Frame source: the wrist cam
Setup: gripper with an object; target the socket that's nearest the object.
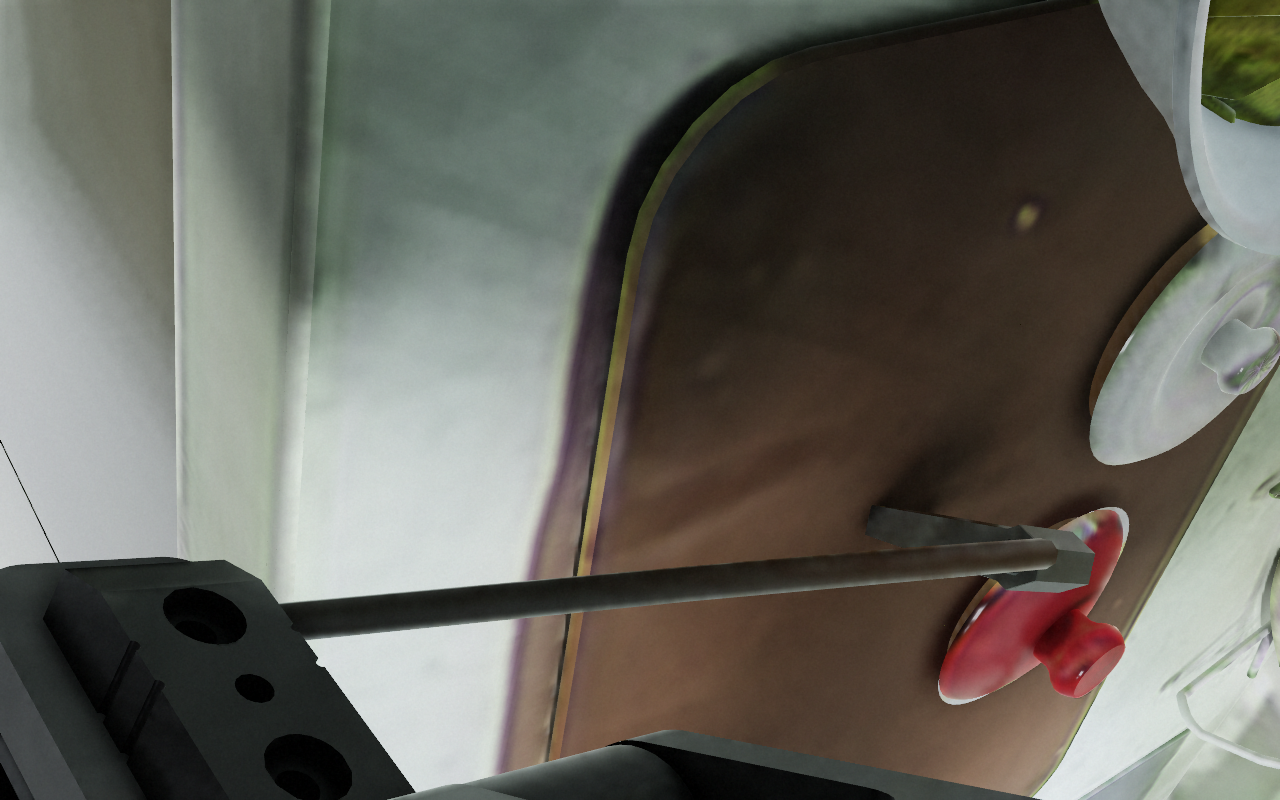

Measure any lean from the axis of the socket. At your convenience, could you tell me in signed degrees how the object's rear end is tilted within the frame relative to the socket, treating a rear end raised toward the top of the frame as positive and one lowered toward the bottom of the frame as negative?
-4°
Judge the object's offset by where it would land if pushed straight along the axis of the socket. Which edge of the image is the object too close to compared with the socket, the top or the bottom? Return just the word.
top
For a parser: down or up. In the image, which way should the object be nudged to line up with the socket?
down
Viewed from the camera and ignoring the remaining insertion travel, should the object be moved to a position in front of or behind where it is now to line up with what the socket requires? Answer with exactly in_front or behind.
behind
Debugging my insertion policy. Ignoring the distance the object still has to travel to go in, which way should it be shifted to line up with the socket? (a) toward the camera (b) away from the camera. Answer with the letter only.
b
